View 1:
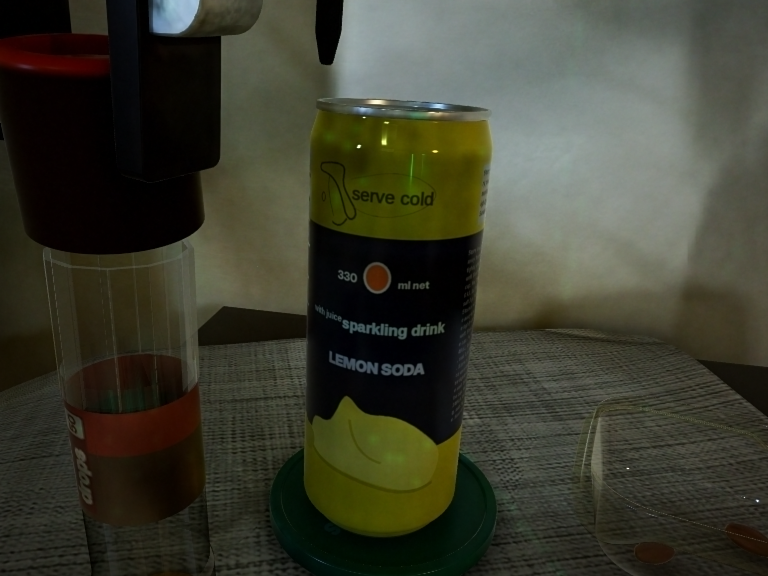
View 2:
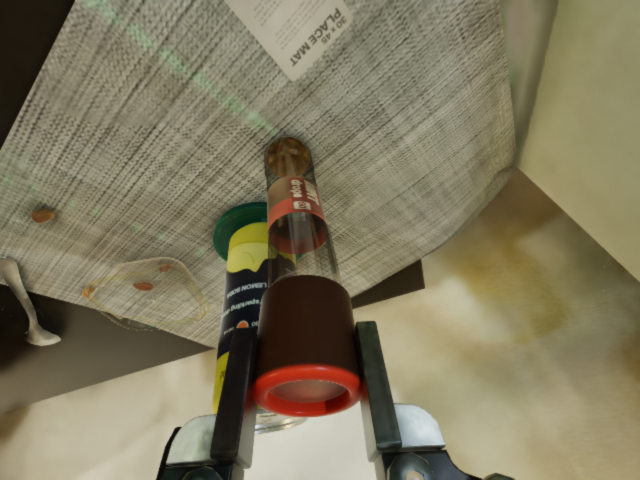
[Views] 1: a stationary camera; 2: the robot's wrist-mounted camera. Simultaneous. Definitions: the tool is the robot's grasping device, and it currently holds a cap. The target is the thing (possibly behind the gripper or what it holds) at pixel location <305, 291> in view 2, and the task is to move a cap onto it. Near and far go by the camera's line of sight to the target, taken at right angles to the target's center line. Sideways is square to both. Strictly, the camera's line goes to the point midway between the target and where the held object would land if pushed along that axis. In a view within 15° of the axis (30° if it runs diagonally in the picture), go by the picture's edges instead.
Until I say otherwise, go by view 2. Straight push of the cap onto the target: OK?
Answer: No. Swing the cap's rear end 5.5° to the right and 7.2° further from the camera, pivoting on its leading end. Then guide it straight on.
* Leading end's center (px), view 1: (118, 219)
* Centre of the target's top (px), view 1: (121, 248)
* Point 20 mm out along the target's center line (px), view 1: (114, 163)
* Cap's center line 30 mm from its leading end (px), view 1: (102, 86)
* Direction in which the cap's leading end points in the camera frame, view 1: [-0.09, 0.88, 0.47]
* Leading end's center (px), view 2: (306, 304)
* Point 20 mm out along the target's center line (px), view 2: (310, 333)
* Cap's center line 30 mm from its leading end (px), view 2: (306, 375)
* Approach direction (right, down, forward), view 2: [-0.13, -0.73, 0.67]
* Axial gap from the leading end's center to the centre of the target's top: 7 mm
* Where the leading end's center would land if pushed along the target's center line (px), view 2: (304, 290)
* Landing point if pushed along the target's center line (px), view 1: (121, 248)
